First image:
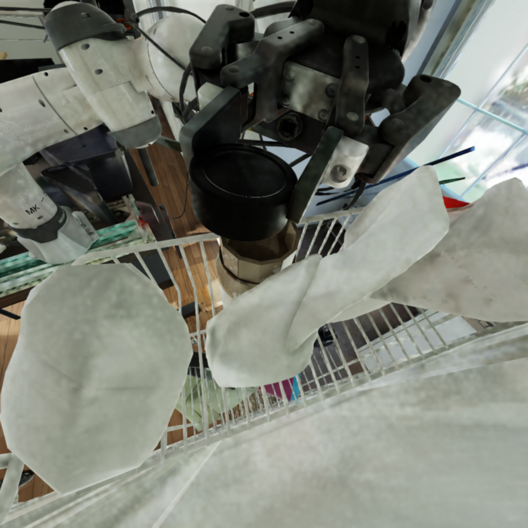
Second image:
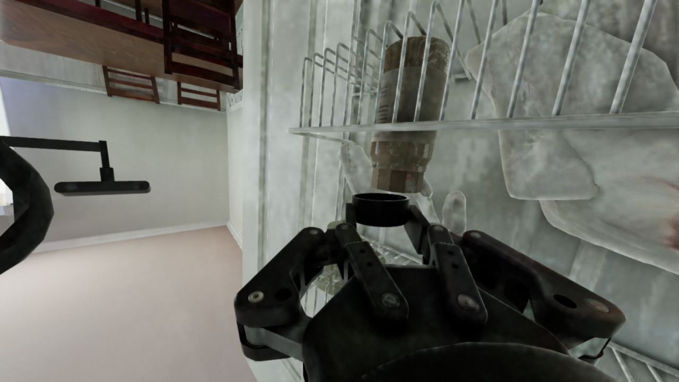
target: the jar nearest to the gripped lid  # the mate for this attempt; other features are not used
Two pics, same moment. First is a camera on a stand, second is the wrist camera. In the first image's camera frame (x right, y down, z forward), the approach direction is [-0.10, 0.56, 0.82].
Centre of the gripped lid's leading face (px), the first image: [242, 206]
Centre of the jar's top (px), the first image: [260, 231]
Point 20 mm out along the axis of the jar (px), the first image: [264, 197]
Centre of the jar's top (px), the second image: [395, 188]
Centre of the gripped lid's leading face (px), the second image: [379, 196]
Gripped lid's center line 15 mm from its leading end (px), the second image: [379, 215]
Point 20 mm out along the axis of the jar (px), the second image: [392, 212]
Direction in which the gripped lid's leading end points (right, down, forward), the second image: [0.01, -0.99, -0.12]
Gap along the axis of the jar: 6.7 mm
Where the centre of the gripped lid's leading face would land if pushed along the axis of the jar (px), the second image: [380, 188]
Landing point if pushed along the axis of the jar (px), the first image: [241, 217]

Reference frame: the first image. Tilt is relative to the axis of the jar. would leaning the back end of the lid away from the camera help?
no

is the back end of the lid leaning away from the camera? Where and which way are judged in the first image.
yes

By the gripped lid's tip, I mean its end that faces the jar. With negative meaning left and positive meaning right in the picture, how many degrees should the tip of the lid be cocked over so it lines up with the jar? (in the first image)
5°

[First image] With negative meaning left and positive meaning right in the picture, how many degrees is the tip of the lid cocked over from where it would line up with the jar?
-5°

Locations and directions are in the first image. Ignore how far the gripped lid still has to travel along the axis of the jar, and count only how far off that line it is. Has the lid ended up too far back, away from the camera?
Yes

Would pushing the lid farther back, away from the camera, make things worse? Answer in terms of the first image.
Yes
